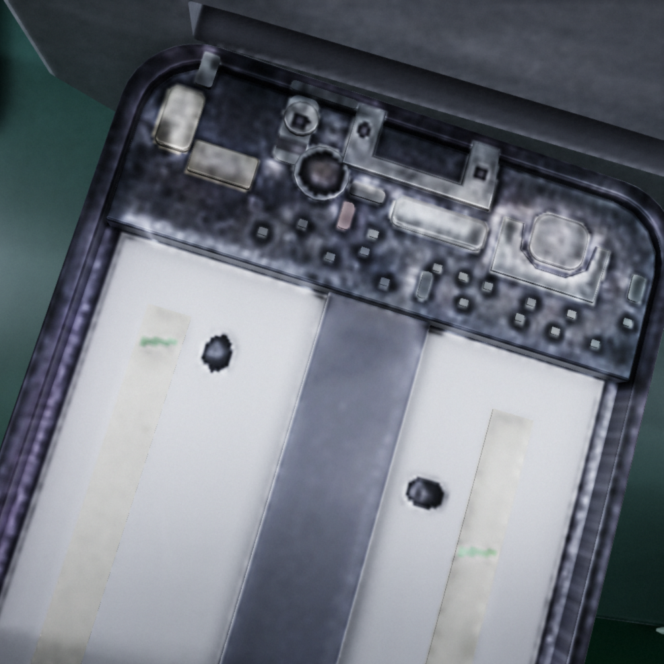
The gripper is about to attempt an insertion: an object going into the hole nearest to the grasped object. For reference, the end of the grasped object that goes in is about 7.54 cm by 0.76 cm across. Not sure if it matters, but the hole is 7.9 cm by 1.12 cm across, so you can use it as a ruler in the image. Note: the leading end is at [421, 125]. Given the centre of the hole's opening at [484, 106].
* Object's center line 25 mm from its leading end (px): [370, 301]
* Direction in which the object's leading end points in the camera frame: [0.28, -0.95, 0.12]
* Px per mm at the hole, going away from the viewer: 3.2
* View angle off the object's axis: 66°
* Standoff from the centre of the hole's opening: 4 mm
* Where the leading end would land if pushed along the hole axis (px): [428, 98]
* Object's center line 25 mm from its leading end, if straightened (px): [375, 304]

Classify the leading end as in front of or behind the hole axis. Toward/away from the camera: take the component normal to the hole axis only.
Behind

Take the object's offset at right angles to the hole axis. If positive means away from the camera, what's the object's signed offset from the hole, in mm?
+1 mm

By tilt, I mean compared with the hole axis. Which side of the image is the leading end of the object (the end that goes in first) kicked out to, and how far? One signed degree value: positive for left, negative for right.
-2°

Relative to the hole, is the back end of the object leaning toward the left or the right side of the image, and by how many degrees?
Toward the left side, 2 degrees

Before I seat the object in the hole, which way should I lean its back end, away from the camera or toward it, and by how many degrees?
Away from the camera, by 4 degrees.

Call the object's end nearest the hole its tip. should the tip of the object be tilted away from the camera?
no

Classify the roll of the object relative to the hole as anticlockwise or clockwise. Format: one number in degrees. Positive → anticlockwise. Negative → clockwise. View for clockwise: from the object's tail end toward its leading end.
0

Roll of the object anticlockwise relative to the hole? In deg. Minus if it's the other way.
0

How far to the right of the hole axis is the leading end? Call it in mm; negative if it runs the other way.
-7

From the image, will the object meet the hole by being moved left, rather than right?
No
